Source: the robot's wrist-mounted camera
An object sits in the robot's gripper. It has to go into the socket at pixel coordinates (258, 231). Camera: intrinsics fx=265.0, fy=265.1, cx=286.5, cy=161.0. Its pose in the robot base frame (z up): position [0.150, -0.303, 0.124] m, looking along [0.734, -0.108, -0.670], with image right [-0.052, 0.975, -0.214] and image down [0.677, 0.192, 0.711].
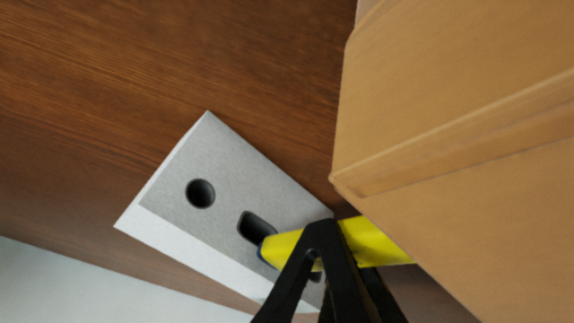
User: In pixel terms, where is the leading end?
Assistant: (267, 256)

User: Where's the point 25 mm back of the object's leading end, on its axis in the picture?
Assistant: (303, 251)

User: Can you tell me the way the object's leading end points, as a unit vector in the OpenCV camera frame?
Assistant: [-0.74, 0.32, 0.59]

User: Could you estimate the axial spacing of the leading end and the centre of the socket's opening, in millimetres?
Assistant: 4.6 mm

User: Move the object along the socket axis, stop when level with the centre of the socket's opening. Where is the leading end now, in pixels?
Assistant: (262, 257)

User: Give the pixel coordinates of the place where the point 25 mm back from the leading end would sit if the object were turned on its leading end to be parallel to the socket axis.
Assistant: (300, 247)

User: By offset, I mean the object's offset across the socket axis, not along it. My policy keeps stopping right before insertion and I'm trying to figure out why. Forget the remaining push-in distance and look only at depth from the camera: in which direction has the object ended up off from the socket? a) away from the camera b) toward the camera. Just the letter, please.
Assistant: b

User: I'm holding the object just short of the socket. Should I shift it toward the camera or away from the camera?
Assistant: I should shift it away from the camera.

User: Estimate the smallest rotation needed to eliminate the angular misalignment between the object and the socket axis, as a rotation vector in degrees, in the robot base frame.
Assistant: [0, 0, 7]

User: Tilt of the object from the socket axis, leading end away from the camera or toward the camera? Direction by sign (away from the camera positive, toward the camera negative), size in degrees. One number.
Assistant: -5

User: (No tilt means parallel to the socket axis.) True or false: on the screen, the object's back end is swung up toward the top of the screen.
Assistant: False

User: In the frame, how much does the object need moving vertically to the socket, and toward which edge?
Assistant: 14.1 mm, toward the top edge

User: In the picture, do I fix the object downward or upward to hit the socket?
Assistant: Fix it upward in the picture.

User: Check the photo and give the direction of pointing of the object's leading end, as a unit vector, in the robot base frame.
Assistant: [0.69, -0.73, -0.01]
